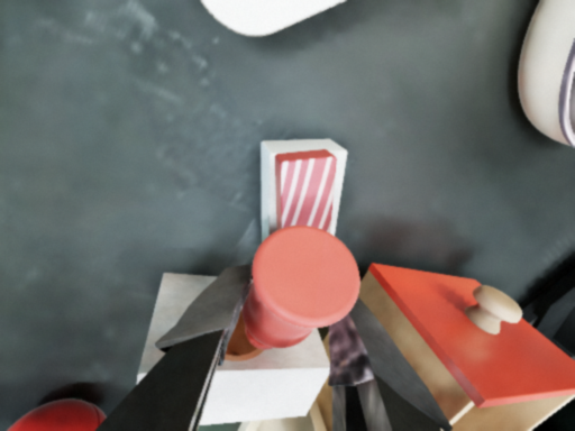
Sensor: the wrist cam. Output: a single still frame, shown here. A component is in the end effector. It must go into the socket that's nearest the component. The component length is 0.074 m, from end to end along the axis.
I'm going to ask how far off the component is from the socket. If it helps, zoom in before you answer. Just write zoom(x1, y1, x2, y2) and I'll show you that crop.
zoom(90, 121, 400, 431)
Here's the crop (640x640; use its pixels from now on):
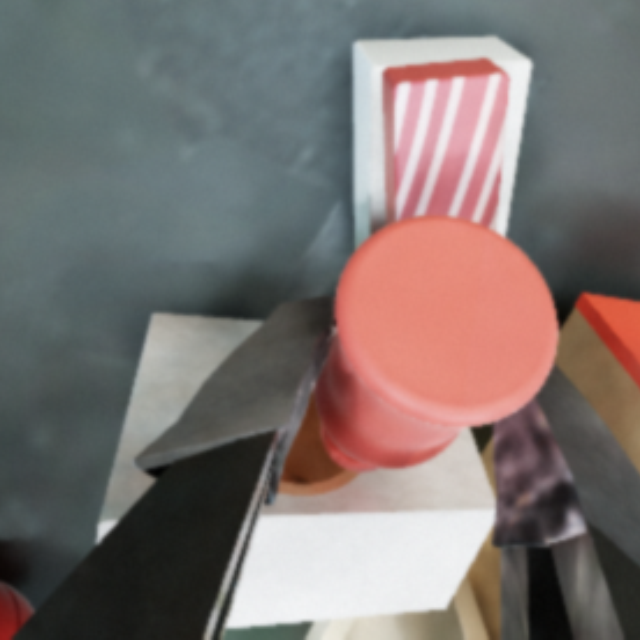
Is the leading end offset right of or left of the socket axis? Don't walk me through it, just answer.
right
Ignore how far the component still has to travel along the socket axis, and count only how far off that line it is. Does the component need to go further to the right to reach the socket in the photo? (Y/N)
N
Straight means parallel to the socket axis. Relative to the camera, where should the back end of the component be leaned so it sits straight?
Away from the camera
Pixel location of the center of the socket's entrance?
x=301, y=427
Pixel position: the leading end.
x=362, y=426
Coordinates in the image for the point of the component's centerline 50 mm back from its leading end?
x=412, y=359
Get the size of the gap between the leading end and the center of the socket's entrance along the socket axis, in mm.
5.8 mm
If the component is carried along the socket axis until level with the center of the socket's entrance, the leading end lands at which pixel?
x=356, y=443
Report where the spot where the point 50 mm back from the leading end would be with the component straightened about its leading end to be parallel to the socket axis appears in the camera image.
x=424, y=257
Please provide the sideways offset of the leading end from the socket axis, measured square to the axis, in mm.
14.0 mm
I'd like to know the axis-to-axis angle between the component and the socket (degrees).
28°
